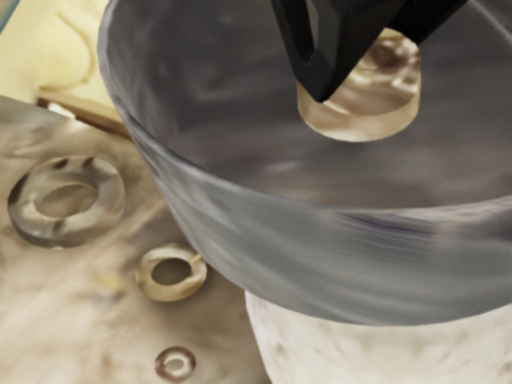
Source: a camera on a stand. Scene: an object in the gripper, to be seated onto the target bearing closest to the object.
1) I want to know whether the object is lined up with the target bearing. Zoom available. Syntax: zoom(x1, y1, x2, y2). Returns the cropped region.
zoom(180, 0, 440, 260)
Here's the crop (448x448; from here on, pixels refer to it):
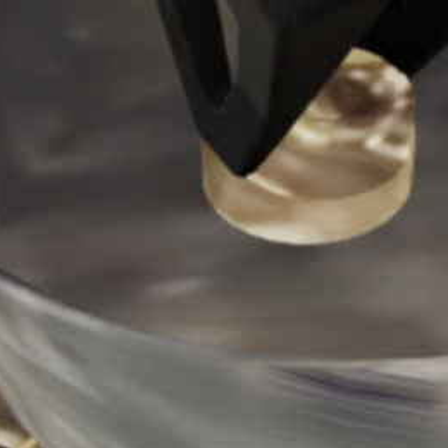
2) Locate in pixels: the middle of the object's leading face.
[318, 141]
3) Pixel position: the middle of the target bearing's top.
[307, 133]
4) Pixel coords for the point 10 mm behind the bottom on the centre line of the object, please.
[320, 97]
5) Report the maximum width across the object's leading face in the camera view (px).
182 px
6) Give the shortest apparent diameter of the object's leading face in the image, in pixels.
111 px
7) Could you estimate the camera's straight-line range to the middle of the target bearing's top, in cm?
28.5 cm
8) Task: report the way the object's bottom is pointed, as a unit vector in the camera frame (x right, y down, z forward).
[0.06, 0.71, 0.70]
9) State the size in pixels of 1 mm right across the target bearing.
5.3
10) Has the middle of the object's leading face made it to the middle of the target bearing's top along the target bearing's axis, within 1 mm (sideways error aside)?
yes
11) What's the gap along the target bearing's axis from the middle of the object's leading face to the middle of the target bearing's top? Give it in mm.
0.5 mm
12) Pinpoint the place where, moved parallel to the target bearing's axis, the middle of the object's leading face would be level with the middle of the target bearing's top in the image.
[318, 143]
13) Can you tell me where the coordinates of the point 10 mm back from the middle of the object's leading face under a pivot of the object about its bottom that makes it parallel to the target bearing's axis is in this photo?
[319, 97]
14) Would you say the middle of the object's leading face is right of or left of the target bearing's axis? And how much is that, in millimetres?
right, 2.2 mm
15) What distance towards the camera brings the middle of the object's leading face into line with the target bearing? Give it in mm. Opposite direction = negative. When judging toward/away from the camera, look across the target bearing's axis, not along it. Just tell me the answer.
-3.0
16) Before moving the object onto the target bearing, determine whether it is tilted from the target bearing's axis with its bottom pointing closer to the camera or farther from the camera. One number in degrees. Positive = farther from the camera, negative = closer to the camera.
0.4
